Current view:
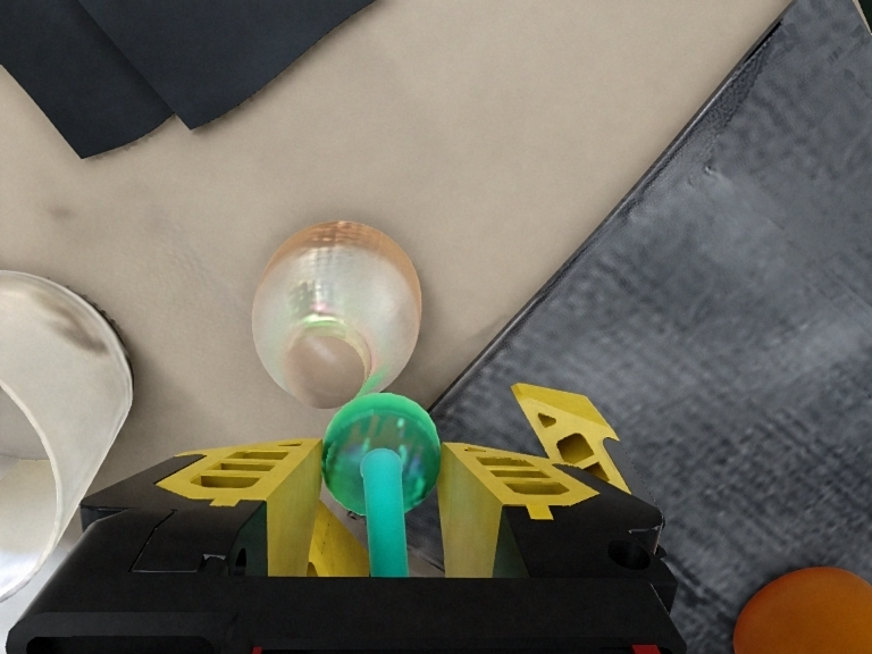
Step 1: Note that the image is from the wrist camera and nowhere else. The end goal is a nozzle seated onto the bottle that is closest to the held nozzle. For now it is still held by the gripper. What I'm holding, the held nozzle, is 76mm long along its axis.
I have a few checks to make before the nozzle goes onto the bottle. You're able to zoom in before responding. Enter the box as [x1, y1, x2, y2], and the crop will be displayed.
[70, 154, 570, 654]
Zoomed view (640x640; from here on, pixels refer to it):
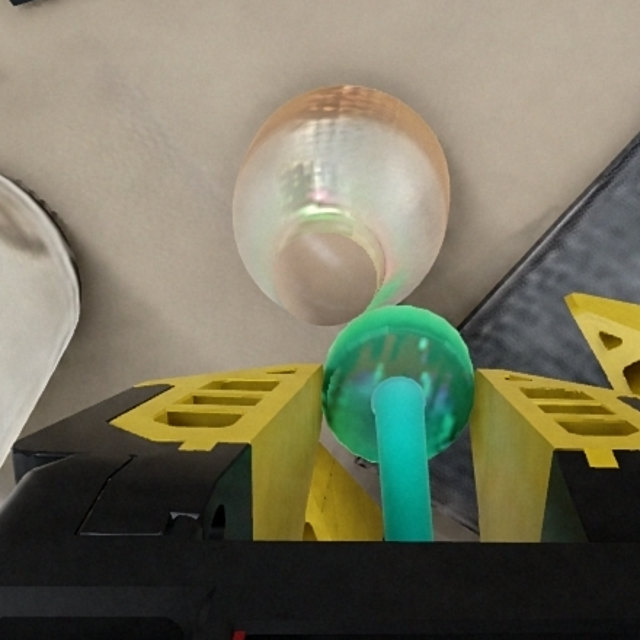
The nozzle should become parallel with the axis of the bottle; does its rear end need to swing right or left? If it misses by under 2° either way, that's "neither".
neither
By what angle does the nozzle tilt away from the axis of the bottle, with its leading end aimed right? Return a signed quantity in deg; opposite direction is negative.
1
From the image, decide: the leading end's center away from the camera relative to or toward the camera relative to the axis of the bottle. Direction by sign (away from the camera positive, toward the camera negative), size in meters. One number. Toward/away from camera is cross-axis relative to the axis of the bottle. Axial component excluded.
0.0120
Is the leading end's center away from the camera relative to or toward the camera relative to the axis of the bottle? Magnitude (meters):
Away, 0.0120 m
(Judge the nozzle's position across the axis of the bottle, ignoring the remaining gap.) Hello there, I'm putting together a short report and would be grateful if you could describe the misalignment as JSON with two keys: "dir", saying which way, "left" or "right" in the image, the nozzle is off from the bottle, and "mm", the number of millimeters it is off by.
{"dir": "right", "mm": 18.2}
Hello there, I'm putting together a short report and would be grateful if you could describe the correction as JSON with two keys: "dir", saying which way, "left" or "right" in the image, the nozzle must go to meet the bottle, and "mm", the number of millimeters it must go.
{"dir": "left", "mm": 18.2}
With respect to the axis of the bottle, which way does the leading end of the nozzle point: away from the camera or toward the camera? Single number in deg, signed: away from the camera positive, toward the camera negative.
5
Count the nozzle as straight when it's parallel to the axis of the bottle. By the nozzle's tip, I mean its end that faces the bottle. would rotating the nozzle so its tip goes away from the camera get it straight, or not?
no
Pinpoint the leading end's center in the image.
(398, 373)
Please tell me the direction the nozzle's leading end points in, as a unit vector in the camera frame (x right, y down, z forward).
[-0.09, -0.23, 0.97]
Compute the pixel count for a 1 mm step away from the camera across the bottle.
3.9
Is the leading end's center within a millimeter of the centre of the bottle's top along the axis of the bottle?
No
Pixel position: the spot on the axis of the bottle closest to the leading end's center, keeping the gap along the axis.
(317, 317)
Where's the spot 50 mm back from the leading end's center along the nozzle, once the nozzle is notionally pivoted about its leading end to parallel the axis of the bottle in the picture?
(401, 544)
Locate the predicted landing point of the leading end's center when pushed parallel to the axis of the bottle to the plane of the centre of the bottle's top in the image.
(398, 331)
